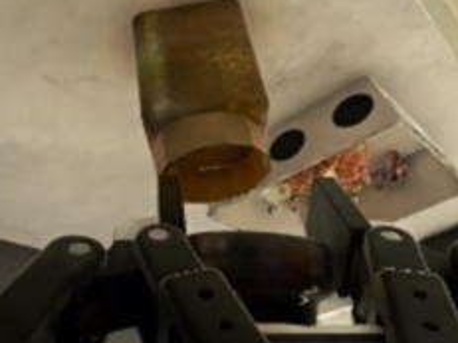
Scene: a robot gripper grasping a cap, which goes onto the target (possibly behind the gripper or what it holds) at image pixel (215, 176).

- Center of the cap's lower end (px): (251, 243)
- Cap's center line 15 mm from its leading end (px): (251, 295)
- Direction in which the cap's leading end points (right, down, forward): [0.06, -0.93, 0.36]
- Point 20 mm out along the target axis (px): (227, 230)
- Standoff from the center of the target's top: 27 mm
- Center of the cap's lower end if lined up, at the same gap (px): (231, 251)
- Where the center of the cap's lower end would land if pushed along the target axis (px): (232, 166)
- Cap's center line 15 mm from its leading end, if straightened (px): (263, 292)
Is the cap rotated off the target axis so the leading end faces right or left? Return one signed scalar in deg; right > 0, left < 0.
14
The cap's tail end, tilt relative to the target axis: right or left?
Left
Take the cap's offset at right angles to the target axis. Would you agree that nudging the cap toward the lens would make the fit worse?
Yes
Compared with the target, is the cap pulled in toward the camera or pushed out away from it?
Pulled in
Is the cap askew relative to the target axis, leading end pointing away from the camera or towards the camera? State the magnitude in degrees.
Towards, 12°
